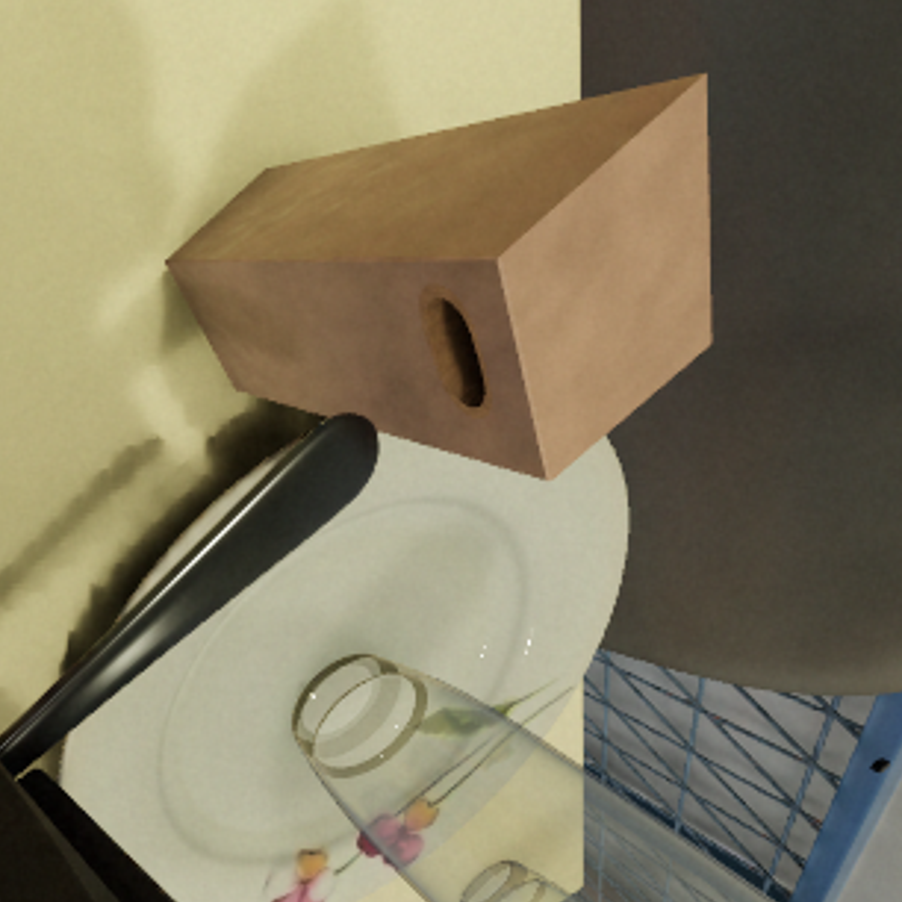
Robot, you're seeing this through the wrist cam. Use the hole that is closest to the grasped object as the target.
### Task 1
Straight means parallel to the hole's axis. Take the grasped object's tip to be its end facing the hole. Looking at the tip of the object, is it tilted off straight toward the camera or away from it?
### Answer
Away

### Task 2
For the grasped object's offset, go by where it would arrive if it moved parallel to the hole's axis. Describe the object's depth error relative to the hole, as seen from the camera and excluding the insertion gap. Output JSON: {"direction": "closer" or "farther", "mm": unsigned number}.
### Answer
{"direction": "farther", "mm": 12.9}

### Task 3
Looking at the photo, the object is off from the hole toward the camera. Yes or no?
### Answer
No

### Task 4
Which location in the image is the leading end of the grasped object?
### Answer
(374, 429)

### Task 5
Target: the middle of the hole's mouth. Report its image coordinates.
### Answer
(455, 355)

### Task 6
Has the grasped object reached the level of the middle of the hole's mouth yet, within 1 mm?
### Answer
no

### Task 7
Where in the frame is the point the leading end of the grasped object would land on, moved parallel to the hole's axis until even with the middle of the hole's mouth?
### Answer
(424, 385)
